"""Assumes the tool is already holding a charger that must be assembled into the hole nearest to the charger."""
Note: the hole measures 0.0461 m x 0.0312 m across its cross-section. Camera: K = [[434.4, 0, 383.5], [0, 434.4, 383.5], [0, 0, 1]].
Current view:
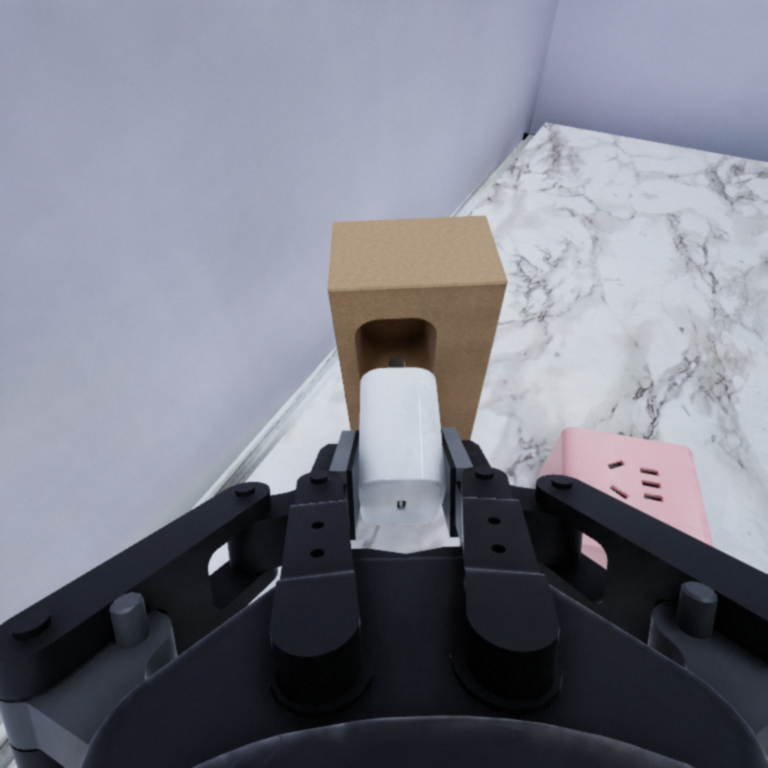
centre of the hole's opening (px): (396, 361)
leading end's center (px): (396, 367)
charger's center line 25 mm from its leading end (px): (398, 420)
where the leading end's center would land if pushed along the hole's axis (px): (396, 366)
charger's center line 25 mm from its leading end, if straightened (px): (399, 418)

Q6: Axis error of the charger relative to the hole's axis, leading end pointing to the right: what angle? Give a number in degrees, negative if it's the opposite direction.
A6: +1

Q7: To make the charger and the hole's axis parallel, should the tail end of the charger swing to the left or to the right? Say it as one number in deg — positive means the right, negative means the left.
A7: +1

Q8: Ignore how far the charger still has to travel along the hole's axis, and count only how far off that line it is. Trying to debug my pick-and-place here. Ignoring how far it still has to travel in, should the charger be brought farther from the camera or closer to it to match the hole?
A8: Closer

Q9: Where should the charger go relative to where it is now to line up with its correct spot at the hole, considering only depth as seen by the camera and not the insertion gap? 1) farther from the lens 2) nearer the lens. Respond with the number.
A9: 2

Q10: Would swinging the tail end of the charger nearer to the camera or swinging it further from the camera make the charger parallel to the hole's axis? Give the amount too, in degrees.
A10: 3 degrees nearer

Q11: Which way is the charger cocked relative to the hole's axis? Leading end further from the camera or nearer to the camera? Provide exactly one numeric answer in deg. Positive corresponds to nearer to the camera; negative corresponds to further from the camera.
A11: +3

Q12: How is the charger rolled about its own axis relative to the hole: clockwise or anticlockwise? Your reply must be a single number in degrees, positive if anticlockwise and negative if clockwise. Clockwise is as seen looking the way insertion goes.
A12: -1
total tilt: 4 degrees
